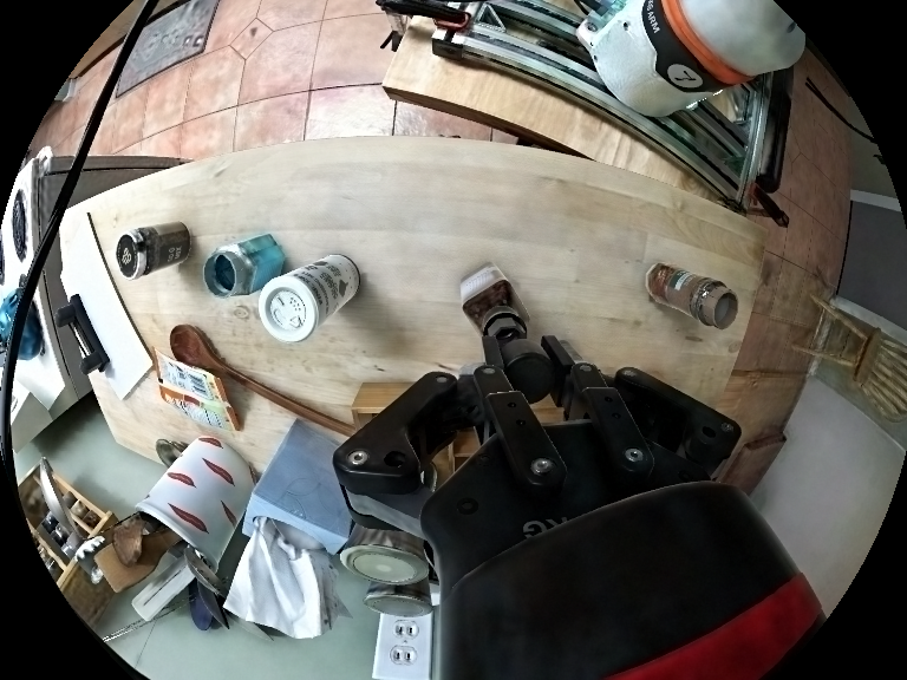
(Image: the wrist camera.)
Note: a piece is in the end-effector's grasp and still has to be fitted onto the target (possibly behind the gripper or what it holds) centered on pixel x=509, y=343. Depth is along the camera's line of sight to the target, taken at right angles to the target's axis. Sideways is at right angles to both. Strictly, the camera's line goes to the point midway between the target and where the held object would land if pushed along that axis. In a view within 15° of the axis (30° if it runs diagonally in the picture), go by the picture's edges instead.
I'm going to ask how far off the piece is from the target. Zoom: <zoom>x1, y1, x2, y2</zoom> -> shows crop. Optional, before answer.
<zoom>470, 290, 590, 410</zoom>
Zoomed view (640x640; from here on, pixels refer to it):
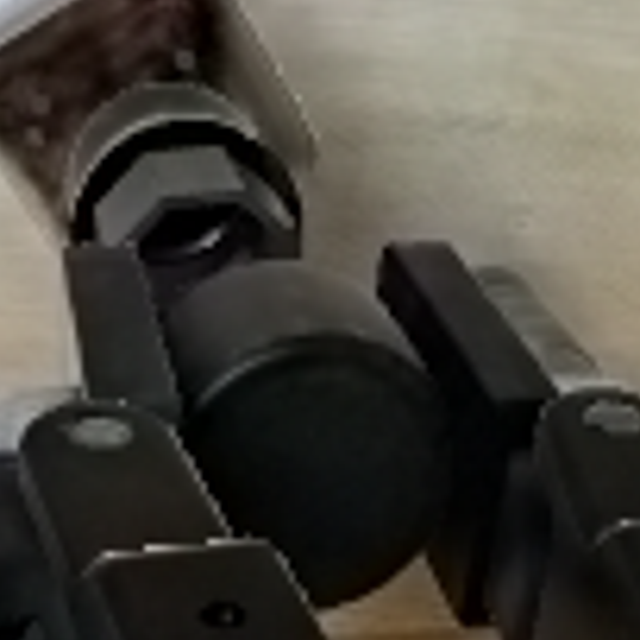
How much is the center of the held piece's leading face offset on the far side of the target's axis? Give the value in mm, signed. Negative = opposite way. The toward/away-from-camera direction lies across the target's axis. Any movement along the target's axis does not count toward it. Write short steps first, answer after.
Leading end at [271, 391], target at [207, 286]
Gap along the axis ≈ 19.7 mm
Pushed straight on, it lands at [235, 307]
Its miss has a component of 30.3 px farther from the camera
Scale that way ≈ 8.68 px/mm
Offset = 30.3 / 8.68 = 3.5 mm
Answer: 3.5
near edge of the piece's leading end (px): [221, 271]
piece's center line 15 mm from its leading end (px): [303, 467]
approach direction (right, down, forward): [0.00, -0.38, 0.92]
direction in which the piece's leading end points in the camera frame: [0.00, -0.37, 0.93]
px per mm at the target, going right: 9.6
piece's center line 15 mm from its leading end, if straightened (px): [304, 468]
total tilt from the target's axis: 0°
